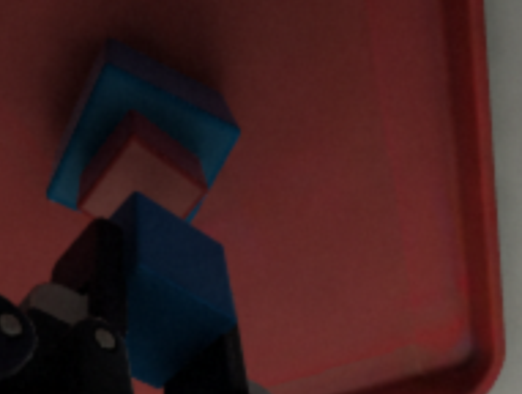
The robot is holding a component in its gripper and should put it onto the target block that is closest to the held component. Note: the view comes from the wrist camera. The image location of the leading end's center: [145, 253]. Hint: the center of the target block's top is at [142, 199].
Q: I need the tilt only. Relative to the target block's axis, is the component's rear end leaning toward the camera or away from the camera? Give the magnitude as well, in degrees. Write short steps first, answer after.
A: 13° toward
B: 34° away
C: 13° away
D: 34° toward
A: If it were straight, the component would be seen about 26° from end-on
It's seen about 39° from end-on
Its rear end leans 39 - 26 = 13° away from the camera, so its leading end points toward the camera
Answer: C
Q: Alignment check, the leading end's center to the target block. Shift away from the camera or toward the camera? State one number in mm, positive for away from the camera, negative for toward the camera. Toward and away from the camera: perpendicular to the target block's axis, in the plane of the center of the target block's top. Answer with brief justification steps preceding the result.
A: Leading end at [145, 253], target block at [142, 199]
Gap along the axis ≈ 35.1 mm
Pushed straight on, it lands at [141, 201]
Its miss has a component of 1.5 px away from the camera
Scale that way ≈ 3.14 px/mm
Offset = 1.5 / 3.14 = 0.5 mm
Answer: -0.5
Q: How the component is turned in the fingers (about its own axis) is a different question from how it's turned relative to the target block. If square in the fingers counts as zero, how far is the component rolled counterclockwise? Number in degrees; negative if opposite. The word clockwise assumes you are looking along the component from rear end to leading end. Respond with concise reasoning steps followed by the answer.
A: Across its leading end, its midline runs from [98, 225] to [188, 278]
Square in the fingers, that would run from [98, 226] to [189, 278]
So it's rolled about 1° clockwise
Answer: -1
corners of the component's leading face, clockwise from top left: [134, 186], [225, 244], [154, 311], [65, 262]
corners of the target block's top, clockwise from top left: [132, 132], [211, 190], [151, 260], [74, 208]
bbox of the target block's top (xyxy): [74, 132, 211, 260]
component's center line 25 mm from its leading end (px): [148, 322]
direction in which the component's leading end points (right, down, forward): [-0.06, -0.67, 0.74]
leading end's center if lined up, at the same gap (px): [146, 251]
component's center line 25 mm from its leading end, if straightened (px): [149, 302]
